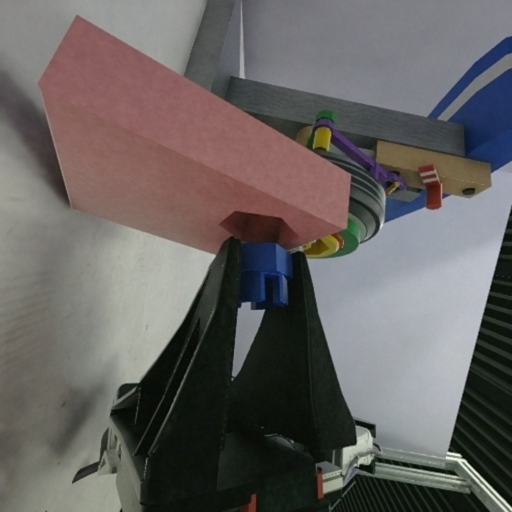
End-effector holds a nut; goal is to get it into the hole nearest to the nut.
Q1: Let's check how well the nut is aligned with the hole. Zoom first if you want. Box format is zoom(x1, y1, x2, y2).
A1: zoom(180, 190, 320, 330)
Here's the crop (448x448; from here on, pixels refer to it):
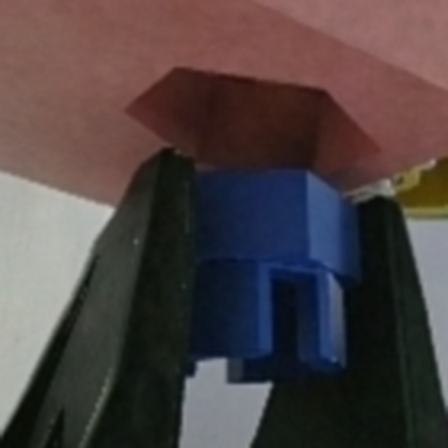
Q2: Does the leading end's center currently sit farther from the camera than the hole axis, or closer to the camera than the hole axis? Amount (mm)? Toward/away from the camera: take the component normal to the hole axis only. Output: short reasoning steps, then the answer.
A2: Leading end at (244, 206), hole at (251, 130)
Gap along the axis ≈ 6.3 mm
Pushed straight in, it lands at (251, 167)
Its miss has a component of 36.1 px farther from the camera
Scale that way ≈ 2.66 px/mm
Offset = 36.1 / 2.66 = 13.6 mm
=> Farther, 13.6 mm
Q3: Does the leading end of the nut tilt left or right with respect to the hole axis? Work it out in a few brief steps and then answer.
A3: Leading end at (244, 206)
20 mm back along its center line: (245, 341)
If it were straight, that would be at (219, 339)
The difference has a component of 26.1 px right
At about 7.15 px/mm, that's 26.1 / 7.15 = 3.7 mm
Its tail end leans asin(3.7 / 20) = 11° that way, so its leading end points left
=> Left
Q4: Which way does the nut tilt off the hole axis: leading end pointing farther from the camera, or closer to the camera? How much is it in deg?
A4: Farther, 2 degrees
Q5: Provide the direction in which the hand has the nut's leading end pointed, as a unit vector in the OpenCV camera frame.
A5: [-0.01, -0.94, 0.33]
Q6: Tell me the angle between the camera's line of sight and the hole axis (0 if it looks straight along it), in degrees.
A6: 67 degrees
